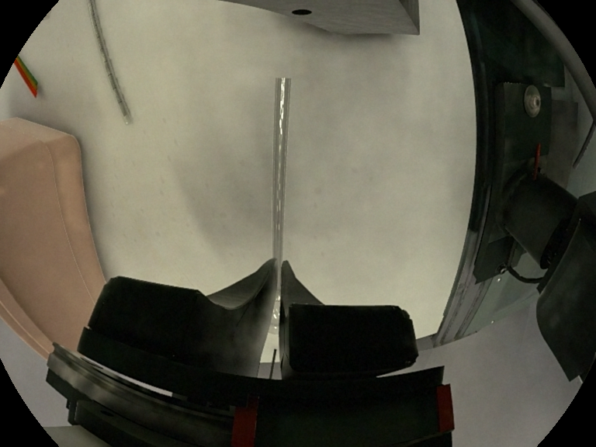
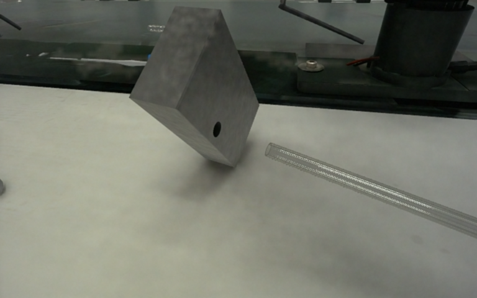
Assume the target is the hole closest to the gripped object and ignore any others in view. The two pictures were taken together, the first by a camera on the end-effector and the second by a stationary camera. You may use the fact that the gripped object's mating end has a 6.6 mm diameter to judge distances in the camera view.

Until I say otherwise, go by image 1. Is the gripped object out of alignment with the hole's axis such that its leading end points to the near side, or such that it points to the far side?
near side
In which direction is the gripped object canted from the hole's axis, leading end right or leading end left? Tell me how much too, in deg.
right, 5°
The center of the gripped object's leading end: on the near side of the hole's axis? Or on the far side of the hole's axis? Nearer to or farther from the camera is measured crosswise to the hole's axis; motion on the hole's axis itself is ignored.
near side
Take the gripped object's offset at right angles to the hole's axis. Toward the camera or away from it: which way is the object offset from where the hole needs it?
Toward
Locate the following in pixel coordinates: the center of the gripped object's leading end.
(283, 78)
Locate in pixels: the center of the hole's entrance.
(301, 12)
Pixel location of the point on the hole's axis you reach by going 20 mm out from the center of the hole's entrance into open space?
(302, 54)
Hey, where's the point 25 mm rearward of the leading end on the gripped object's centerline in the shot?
(280, 134)
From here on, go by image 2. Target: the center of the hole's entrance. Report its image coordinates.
(217, 129)
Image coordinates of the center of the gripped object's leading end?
(268, 149)
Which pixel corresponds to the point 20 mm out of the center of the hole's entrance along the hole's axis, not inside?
(253, 138)
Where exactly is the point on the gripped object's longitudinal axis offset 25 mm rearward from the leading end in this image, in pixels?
(324, 170)
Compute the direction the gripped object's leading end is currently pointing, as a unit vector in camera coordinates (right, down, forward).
[-0.86, -0.34, 0.38]
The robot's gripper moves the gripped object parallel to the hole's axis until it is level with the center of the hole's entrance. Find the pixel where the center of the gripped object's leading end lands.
(208, 133)
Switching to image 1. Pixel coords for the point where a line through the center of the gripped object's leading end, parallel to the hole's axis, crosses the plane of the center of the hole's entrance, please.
(281, 11)
